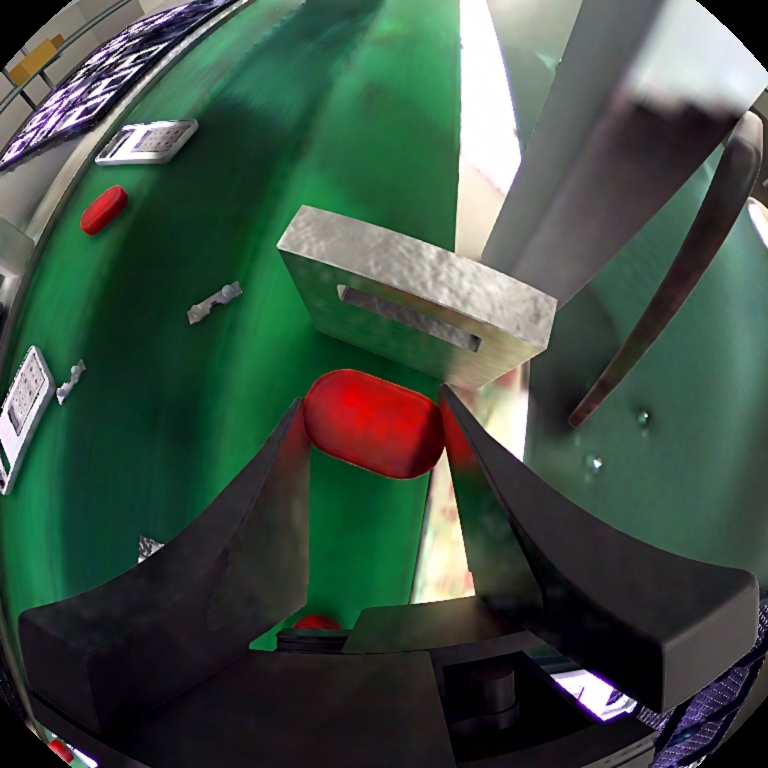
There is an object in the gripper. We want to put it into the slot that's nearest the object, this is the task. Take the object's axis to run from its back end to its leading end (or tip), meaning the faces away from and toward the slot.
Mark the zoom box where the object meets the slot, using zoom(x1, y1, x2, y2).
zoom(270, 220, 540, 490)
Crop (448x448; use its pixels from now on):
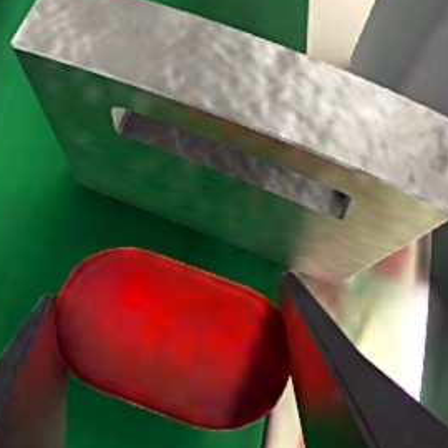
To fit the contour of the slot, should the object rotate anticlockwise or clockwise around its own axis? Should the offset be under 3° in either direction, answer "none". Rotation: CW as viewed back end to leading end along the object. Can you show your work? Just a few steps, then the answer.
Across its leading end, its midline runs from (126, 245) to (270, 298)
Matched to the slot, that would run from (126, 245) to (270, 298)
So it's rolled about 0°
Answer: none
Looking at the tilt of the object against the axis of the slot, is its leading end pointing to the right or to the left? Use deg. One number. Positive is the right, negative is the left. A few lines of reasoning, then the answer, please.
Leading end at (198, 272)
30 mm back along its center line: (152, 392)
If it were straight, that would be at (149, 391)
The difference has a component of 3.3 px to the right
At about 4.36 px/mm, that's 3.3 / 4.36 = 0.8 mm
Its back end leans asin(0.8 / 30) = 2° that way, so its leading end points to the left
Answer: -2
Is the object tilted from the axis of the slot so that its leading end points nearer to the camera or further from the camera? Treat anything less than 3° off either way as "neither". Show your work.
If it were straight, the object would be seen about 80° from end-on
It's seen about 80° from end-on
Its back end leans 80 - 80 = 0°
Answer: neither
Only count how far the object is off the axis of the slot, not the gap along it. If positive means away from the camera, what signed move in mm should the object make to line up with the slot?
-11.5 mm
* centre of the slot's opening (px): (231, 163)
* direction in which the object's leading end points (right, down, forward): [0.35, -0.92, 0.17]
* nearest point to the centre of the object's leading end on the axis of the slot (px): (192, 259)
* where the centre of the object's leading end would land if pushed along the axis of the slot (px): (234, 182)
